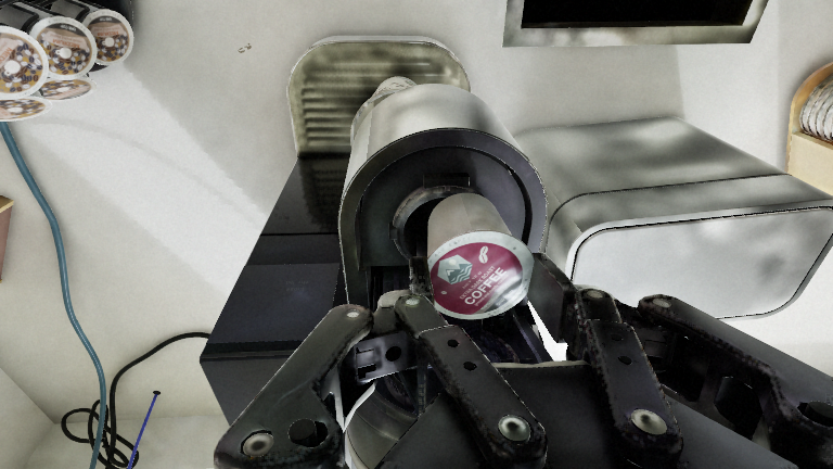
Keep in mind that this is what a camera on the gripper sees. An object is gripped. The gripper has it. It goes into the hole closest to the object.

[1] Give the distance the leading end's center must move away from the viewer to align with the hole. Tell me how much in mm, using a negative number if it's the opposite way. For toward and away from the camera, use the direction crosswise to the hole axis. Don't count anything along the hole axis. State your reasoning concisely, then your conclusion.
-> Leading end at [463, 223], hole at [444, 233]
Gap along the axis ≈ 7.2 mm
Pushed straight in, it lands at [460, 216]
Its miss has a component of 13.1 px toward the viewer
Scale that way ≈ 1.51 px/mm
Offset = 13.1 / 1.51 = 8.7 mm
Answer: +8.7
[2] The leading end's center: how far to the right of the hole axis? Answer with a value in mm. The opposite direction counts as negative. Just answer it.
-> +11.0
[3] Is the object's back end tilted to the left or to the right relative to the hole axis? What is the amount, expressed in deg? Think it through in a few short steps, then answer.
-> Leading end at [463, 223]
30 mm back along its center line: [472, 258]
If it were straight, that would be at [473, 258]
The difference has a component of 0.6 px to the left
At about 2.18 px/mm, that's 0.6 / 2.18 = 0.3 mm
Its back end leans asin(0.3 / 30) = 1° that way, so its leading end points to the right
Answer: Left, 1°
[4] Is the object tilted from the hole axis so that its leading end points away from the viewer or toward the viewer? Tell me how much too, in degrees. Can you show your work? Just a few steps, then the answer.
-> If it were straight, the object would be seen about 34° from end-on
It's seen about 34° from end-on
Its back end leans 34 - 34 = 0°
Answer: 0°
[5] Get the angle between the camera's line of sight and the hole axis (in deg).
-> 35°
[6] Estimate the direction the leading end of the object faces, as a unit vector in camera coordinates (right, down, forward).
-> [-0.05, -0.56, 0.83]
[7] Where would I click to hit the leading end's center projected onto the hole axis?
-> [446, 241]
